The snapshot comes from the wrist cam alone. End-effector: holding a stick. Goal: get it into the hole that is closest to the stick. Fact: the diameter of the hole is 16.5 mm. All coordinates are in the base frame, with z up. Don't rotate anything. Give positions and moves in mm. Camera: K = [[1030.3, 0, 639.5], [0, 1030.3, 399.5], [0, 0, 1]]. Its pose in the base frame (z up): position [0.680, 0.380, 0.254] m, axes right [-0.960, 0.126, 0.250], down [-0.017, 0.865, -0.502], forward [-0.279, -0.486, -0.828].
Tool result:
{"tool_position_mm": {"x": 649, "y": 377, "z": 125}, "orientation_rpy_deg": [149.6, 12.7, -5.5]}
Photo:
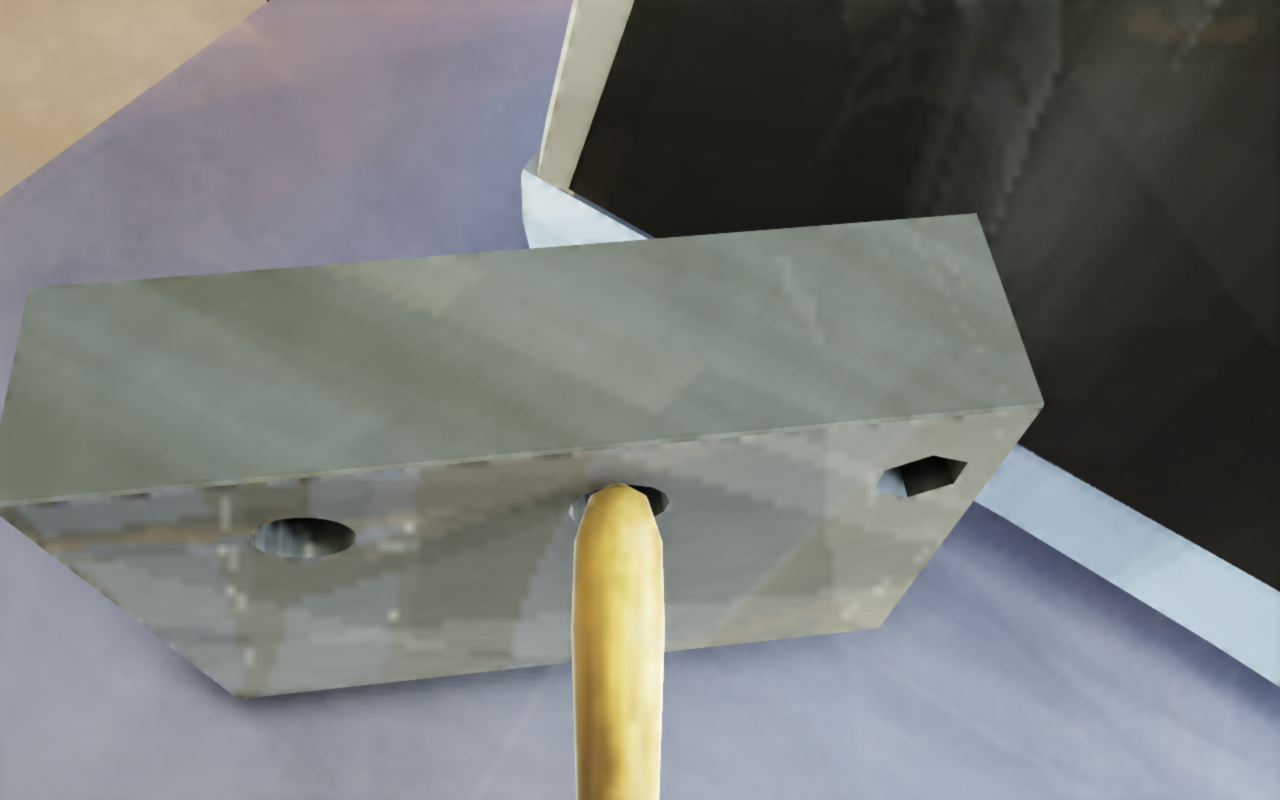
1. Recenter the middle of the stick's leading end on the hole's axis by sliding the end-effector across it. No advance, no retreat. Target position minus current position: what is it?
{"x": -3, "y": 0, "z": -10}
